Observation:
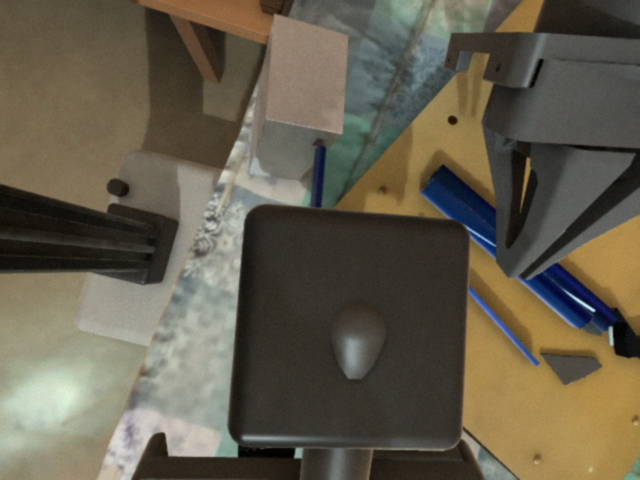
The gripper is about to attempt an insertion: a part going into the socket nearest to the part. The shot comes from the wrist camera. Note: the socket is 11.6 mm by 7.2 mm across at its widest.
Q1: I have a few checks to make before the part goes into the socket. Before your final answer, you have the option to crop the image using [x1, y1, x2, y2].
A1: [280, 110, 380, 210]
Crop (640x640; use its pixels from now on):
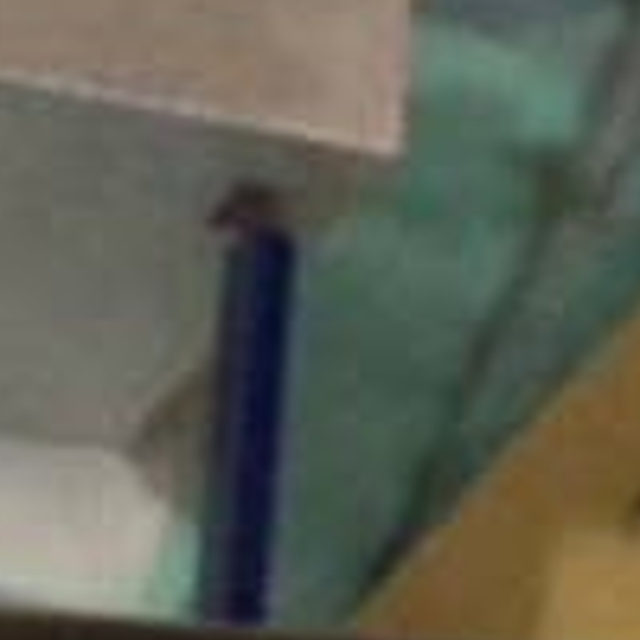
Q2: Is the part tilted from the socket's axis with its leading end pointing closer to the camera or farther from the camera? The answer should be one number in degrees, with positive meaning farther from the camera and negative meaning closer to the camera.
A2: -8
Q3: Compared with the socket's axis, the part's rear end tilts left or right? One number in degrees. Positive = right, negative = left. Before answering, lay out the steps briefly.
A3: Leading end at (259,239)
30 mm back along its center line: (232,573)
If it were straight, that would be at (238,566)
The difference has a component of 5.3 px left
At about 11.14 px/mm, that's 5.3 / 11.14 = 0.5 mm
Its rear end leans asin(0.5 / 30) = 1° that way, so its leading end points right
Answer: -1
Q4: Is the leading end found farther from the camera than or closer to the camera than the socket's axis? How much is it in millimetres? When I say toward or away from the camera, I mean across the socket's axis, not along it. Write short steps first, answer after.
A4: Leading end at (259,239), socket at (258,210)
Gap along the axis ≈ 1.9 mm
Pushed straight in, it lands at (260,219)
Its miss has a component of 8.8 px farther from the camera
Scale that way ≈ 4.34 px/mm
Offset = 8.8 / 4.34 = 2.0 mm
Answer: 2.0 mm farther
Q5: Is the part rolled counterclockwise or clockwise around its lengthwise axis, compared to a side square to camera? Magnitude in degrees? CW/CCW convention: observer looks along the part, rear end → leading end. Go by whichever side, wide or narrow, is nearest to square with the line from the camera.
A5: Unclear from this view: probably between 34 degrees clockwise and 3 degrees clockwise. I'd look again from closer, or from another side.
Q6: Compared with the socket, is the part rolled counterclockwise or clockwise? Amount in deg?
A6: Hard to tell from this view: probably between 18 degrees clockwise and 12 degrees counterclockwise. A closer look or another angle would help.
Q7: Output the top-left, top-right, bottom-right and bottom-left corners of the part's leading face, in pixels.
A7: (218,244), (254,226), (301,234), (264,252)
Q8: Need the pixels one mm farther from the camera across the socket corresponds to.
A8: 4.4
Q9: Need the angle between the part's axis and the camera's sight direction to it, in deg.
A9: 77
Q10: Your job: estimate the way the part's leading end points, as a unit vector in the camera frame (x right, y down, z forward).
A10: [0.08, -1.00, -0.05]
